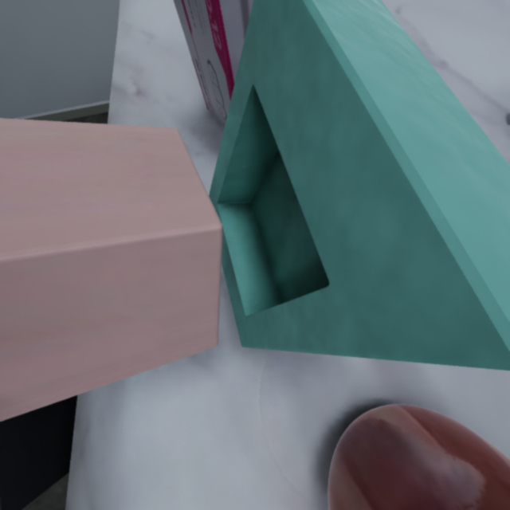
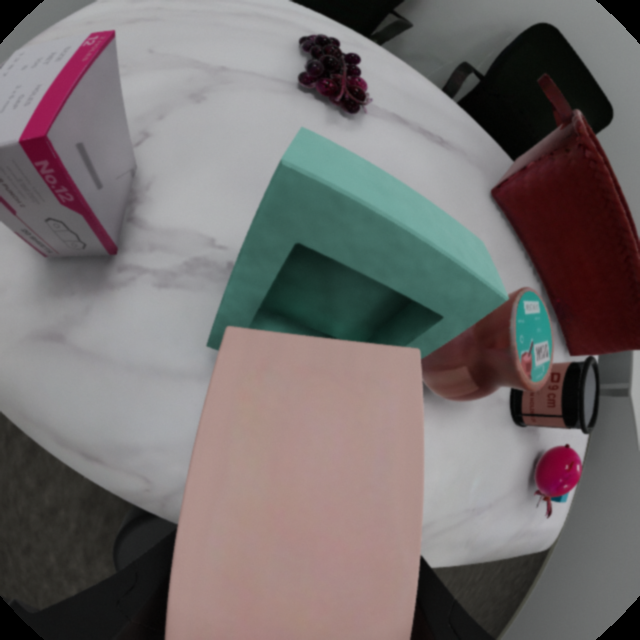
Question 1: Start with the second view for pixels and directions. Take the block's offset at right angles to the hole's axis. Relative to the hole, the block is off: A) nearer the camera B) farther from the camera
B
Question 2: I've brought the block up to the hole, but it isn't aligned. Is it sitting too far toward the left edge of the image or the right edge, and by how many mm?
The left edge, 4.7 mm
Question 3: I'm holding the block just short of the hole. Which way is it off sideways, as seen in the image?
Left.
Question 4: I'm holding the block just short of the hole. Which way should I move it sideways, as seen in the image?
Right.
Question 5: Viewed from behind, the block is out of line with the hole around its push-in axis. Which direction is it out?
Counterclockwise
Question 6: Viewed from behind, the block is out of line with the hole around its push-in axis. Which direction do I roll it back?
Clockwise
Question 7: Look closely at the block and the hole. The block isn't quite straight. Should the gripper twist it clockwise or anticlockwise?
clockwise
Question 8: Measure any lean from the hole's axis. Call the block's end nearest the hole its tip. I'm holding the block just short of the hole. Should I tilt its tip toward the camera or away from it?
Away from the camera.
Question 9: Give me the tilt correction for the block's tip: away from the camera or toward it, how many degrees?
Away from the camera, 3°
